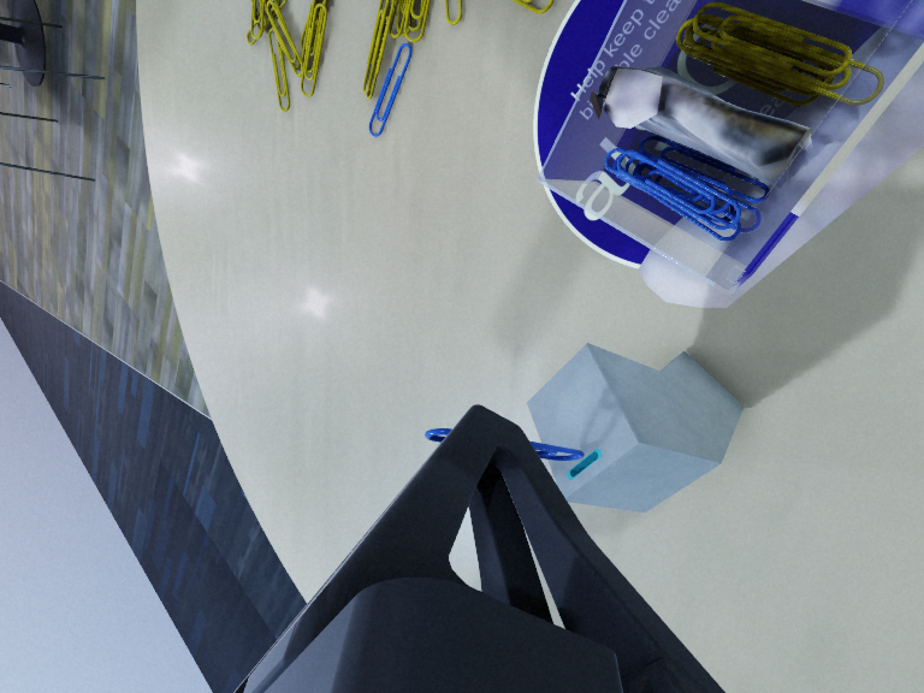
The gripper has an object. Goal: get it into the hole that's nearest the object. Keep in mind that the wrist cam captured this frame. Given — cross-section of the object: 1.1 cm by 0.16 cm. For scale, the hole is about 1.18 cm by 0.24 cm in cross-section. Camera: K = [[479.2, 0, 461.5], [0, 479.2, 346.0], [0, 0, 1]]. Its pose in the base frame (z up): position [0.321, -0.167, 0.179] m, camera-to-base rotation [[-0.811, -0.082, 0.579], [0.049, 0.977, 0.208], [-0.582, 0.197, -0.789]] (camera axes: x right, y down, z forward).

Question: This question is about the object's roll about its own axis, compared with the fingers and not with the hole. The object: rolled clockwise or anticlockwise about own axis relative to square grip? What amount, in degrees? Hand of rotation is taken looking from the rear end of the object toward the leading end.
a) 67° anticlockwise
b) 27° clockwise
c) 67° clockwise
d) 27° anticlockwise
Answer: b
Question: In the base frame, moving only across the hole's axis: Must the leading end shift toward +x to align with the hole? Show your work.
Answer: Move toward the bottom of the picture ≈ 1.7 mm, along [-0.02, 0.89, 0.45]
Move away from the viewer ≈ -0.8 mm, along [0.92, 0.20, -0.34]
x: 1.7 × -0.02 + -0.8 × 0.92 = -0.8 mm
=> no
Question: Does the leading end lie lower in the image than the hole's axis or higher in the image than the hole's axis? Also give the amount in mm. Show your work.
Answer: Leading end at (578, 457), hole at (583, 464)
Gap along the axis ≈ 2.0 mm
Pushed straight in, it lands at (582, 458)
Its miss has a component of 5.9 px toward the top of the picture
Scale that way ≈ 3.5 px/mm
Offset = 5.9 / 3.5 = 1.7 mm
=> higher, 1.7 mm
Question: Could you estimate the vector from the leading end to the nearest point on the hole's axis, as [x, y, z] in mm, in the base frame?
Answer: [-0.7, 1.4, 1.0]
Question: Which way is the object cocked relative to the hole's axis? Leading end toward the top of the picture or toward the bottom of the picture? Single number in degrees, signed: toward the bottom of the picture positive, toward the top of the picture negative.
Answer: -2
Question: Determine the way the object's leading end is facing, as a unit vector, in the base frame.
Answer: [-0.38, 0.38, -0.84]
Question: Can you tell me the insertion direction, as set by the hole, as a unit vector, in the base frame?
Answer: [-0.39, 0.40, -0.83]
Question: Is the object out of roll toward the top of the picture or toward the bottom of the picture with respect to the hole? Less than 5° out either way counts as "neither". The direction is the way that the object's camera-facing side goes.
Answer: down
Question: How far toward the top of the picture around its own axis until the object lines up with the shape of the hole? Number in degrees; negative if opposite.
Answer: 24
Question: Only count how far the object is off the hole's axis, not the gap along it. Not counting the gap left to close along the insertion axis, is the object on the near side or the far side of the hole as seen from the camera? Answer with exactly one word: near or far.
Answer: far
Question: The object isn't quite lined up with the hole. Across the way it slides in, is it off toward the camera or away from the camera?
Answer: away
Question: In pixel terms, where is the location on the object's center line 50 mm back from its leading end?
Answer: (430, 432)
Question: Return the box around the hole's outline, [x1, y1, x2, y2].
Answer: [570, 451, 598, 477]
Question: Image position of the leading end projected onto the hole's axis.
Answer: (579, 463)
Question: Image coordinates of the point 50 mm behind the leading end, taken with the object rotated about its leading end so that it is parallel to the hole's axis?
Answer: (430, 426)
